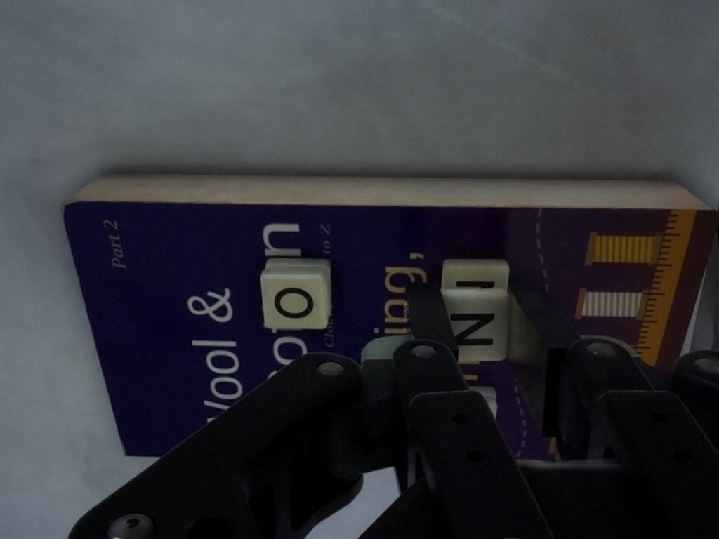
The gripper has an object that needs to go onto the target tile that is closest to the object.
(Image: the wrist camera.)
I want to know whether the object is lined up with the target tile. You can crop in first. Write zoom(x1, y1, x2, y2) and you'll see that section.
zoom(380, 200, 560, 380)
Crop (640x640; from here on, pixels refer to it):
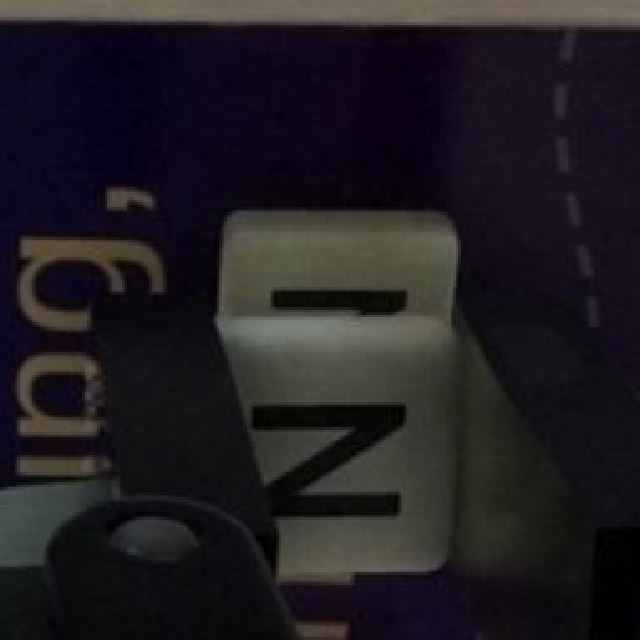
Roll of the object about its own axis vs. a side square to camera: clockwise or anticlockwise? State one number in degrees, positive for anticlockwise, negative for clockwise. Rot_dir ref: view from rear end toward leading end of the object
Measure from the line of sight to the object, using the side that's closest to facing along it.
-20
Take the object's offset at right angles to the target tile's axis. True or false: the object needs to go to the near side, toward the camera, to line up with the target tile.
False
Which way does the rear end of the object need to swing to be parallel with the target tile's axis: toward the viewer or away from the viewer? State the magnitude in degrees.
away, 9°
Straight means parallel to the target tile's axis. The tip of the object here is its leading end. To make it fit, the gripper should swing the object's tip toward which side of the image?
Right
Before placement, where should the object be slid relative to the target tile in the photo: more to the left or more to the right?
It should be slid more to the right.
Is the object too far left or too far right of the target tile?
left
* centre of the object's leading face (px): (317,434)
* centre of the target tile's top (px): (336,334)
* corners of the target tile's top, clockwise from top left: (225,232), (464,235), (441,432), (214,429)
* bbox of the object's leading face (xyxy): [185, 312, 454, 552]
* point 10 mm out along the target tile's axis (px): (349,400)
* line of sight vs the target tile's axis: 33°
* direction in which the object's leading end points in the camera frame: [0.00, -0.35, 0.94]
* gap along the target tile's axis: 22.7 mm
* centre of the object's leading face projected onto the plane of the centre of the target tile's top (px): (289,278)
